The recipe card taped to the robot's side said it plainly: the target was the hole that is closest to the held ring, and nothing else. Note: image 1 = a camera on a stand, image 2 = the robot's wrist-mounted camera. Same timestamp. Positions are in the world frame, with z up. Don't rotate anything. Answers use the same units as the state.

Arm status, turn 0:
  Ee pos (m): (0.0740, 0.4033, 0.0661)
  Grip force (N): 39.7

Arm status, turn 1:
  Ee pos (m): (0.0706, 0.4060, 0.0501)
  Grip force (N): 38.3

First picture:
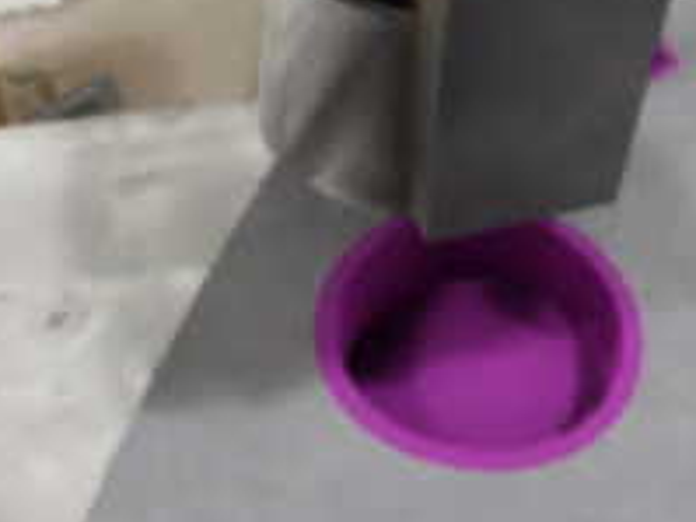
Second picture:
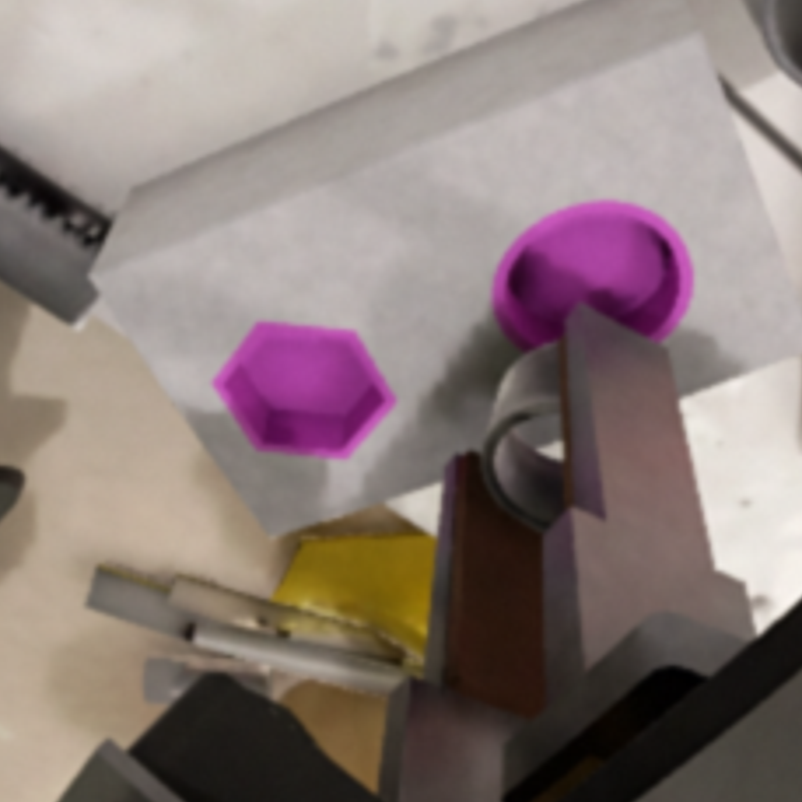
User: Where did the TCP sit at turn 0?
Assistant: (0.0740, 0.4033, 0.0661)
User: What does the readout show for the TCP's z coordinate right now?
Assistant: 0.0501 m
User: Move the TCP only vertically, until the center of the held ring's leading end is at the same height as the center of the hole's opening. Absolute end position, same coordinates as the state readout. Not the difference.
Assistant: (0.0706, 0.4060, 0.0375)
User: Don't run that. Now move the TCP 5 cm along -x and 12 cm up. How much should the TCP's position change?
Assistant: (-0.0500, 0.0000, 0.1200)
